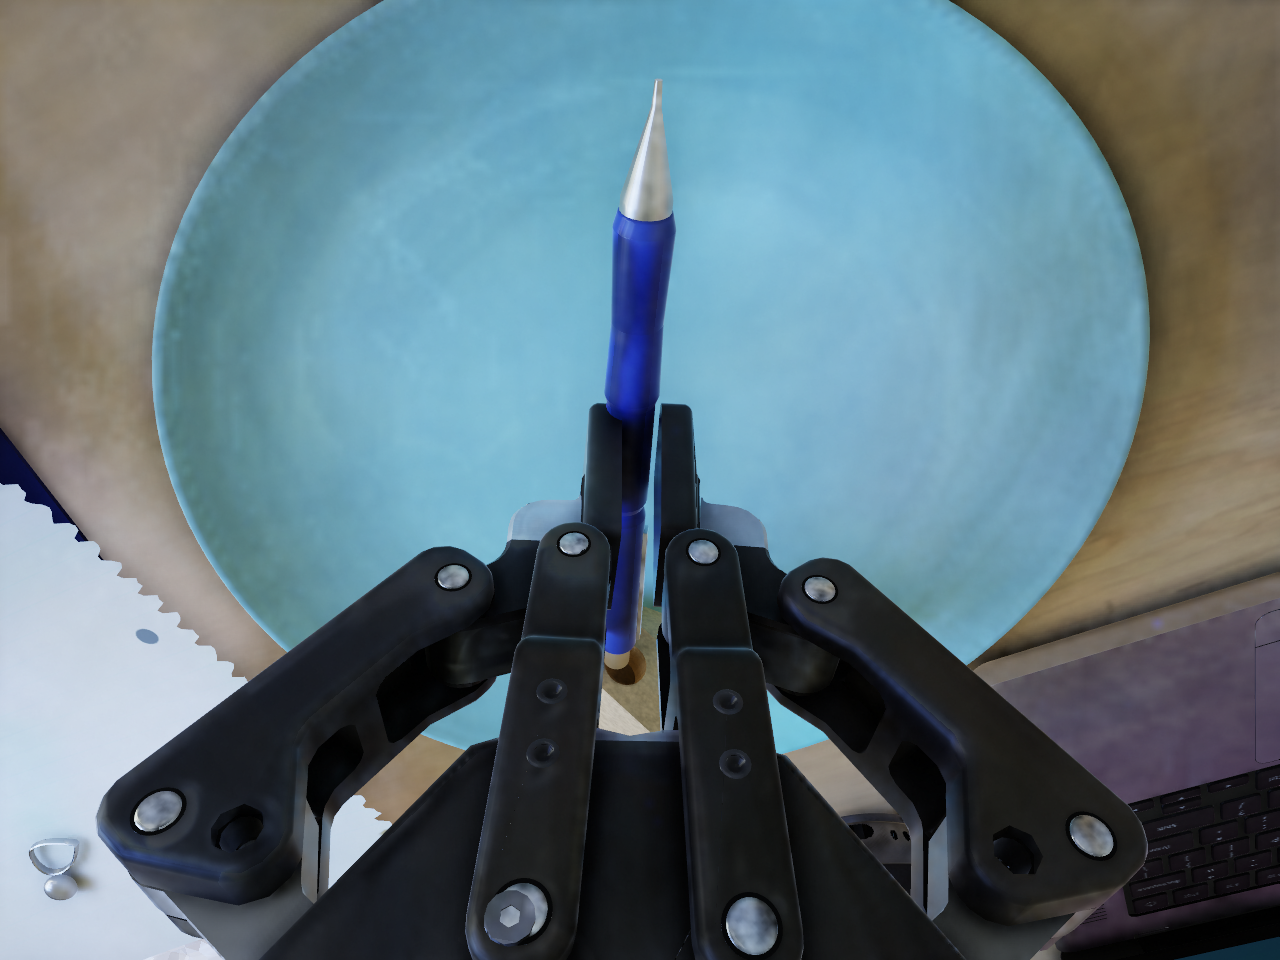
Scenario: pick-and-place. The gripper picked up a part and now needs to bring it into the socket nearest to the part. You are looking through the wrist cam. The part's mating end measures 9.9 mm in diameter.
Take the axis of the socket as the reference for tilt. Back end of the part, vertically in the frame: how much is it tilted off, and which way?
16°, up
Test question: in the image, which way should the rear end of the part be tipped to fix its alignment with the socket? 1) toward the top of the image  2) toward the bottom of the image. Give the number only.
2
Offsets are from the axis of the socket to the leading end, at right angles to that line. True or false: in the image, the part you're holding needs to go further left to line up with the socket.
False
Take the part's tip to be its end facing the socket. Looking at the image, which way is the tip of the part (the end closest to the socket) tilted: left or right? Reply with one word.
right
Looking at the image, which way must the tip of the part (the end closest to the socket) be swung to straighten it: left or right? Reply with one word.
left
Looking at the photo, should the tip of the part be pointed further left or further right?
It should be pointed further left.
